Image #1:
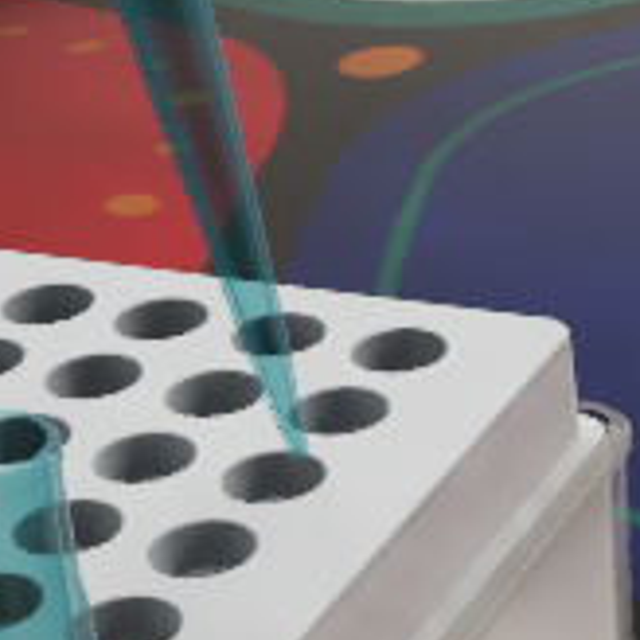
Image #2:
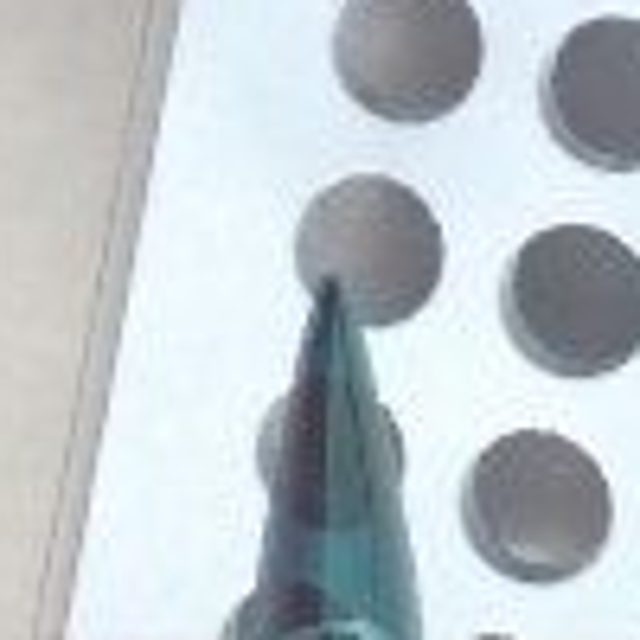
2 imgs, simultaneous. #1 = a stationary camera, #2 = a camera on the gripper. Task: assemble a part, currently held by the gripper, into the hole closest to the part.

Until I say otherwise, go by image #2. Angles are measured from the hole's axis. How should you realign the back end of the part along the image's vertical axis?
Tilt it up
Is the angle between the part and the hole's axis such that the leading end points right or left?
Left
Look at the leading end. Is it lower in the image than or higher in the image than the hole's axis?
Lower
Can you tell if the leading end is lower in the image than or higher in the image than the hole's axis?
Lower
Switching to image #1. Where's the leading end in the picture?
(300, 454)
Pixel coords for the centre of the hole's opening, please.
(272, 476)
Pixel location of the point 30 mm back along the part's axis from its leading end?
(175, 43)
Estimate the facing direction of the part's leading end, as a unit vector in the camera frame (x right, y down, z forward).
[0.22, 0.90, 0.37]
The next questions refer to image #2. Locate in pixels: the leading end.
(332, 286)
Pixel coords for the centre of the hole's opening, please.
(368, 250)
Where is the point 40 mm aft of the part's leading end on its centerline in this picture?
(337, 600)
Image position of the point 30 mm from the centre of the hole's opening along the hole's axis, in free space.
(227, 362)
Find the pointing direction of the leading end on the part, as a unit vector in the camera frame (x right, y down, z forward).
[0.06, -0.16, 0.99]
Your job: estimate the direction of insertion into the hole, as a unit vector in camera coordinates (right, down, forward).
[0.27, -0.02, 0.96]
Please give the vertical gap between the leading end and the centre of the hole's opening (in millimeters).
0.9 mm
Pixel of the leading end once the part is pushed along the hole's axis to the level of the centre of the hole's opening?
(336, 283)
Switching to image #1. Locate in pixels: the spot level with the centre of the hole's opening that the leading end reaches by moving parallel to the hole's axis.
(301, 465)
